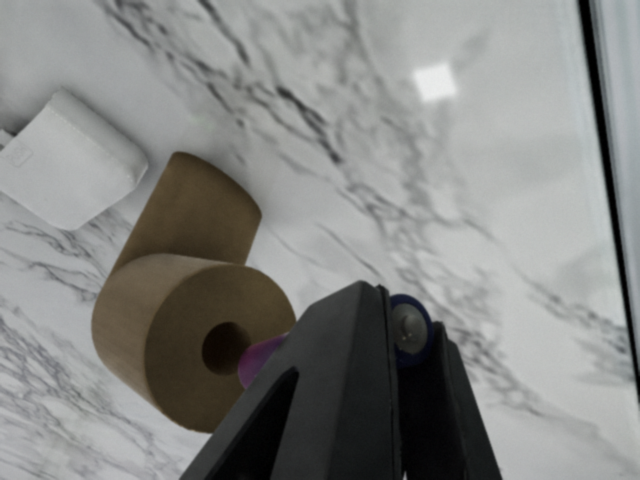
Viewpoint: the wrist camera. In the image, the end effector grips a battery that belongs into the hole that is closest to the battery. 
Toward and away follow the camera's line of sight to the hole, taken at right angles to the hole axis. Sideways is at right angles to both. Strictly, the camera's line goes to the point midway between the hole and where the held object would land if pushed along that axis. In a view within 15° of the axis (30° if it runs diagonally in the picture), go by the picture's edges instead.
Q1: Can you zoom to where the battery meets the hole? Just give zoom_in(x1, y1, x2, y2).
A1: zoom_in(140, 290, 310, 460)
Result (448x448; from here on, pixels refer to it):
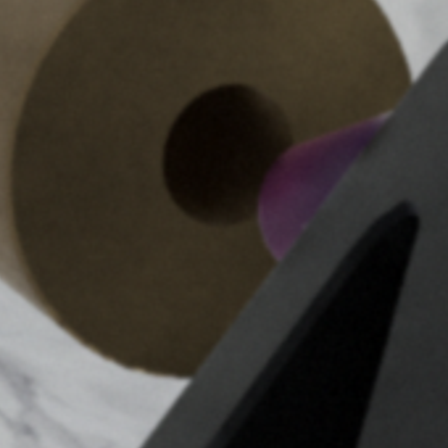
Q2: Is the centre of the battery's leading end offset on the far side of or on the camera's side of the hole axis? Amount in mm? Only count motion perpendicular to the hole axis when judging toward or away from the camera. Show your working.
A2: Leading end at (315,212), hole at (229,155)
Gap along the axis ≈ 19.2 mm
Pushed straight in, it lands at (207,163)
Its miss has a component of 16.2 px towards the camera
Scale that way ≈ 10.62 px/mm
Offset = 16.2 / 10.62 = 1.5 mm
Final answer: Camera's side, 1.5 mm
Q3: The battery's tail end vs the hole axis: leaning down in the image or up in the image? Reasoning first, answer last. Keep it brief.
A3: Leading end at (315,212)
10 mm back along its center line: (385,192)
If it were straight, that would be at (383,243)
The difference has a component of 47.3 px up in the image
At about 14.88 px/mm, that's 47.3 / 14.88 = 3.2 mm
Its tail end leans asin(3.2 / 10) = 19° that way, so its leading end points down in the image
Final answer: Up
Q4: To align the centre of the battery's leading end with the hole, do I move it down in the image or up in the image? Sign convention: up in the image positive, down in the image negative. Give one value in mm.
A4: 1.4
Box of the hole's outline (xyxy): [162, 84, 292, 225]
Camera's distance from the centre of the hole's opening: 14.0 cm
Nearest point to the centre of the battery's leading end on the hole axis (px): (338,201)
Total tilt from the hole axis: 20°
